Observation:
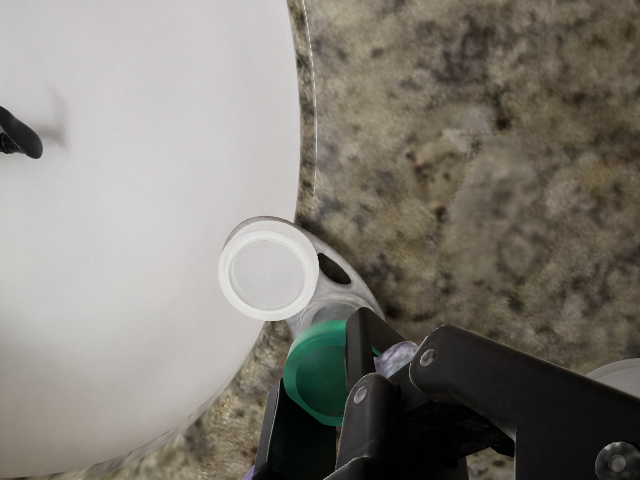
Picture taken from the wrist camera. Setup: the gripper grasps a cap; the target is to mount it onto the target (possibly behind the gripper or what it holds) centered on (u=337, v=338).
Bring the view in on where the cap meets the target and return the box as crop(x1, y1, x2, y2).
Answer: crop(240, 230, 430, 420)
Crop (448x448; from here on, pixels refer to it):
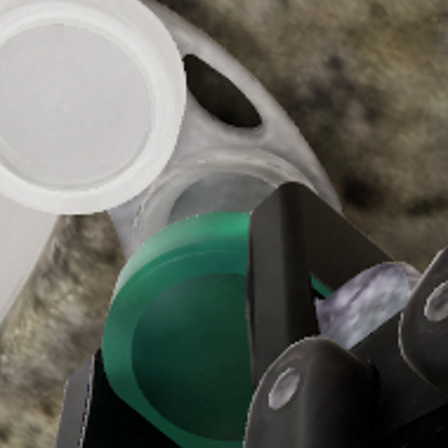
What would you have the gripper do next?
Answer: Move the cap 1.2 mm to the left and 2.3 mm toward the viewer. Then slide it straight on.
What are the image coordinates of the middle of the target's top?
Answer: (229, 255)
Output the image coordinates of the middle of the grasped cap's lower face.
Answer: (232, 319)
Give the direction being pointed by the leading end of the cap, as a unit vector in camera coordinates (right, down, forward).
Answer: [0.09, -0.32, 0.94]
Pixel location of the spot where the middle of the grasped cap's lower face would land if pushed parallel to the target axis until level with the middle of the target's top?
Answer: (237, 271)
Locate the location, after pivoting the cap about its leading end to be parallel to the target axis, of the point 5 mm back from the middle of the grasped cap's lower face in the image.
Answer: (229, 340)
